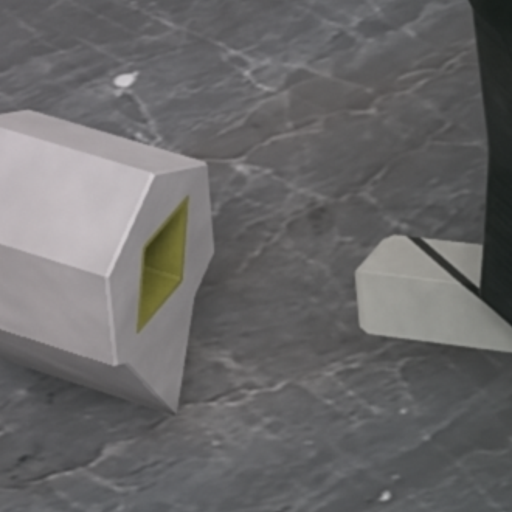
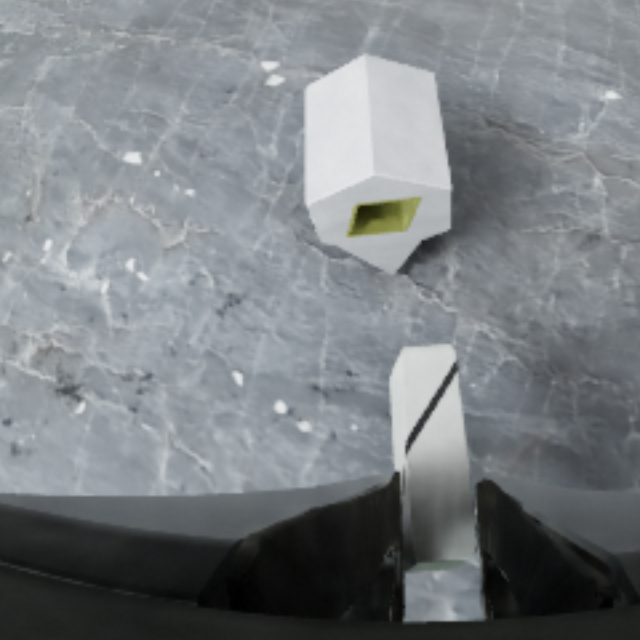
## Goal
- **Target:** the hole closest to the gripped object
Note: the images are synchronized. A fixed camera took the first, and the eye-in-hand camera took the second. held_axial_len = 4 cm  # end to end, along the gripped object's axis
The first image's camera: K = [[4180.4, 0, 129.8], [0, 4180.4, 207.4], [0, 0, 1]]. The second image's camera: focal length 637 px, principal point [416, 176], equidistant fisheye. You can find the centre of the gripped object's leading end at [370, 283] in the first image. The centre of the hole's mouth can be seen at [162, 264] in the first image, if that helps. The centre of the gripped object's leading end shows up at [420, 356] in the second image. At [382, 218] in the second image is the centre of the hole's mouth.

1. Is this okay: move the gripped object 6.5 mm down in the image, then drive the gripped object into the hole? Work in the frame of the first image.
Not yet. Tilt the gripped object's back end 9° down in the image and 10° farther from the camera, pivoting on its leading end. Then make that move, and slide it straight in.
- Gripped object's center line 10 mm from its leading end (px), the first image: [428, 290]
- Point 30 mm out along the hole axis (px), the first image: [337, 318]
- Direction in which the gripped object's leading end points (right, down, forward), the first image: [-0.81, -0.09, 0.58]
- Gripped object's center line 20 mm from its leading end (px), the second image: [429, 455]
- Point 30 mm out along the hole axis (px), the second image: [394, 351]
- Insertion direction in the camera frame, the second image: [-0.10, -0.83, 0.54]
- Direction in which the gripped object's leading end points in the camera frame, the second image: [-0.07, -0.69, 0.72]
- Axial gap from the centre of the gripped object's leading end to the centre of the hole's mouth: 33.0 mm
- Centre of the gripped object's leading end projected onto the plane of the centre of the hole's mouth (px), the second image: [404, 206]
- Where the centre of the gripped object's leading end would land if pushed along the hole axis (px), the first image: [177, 224]
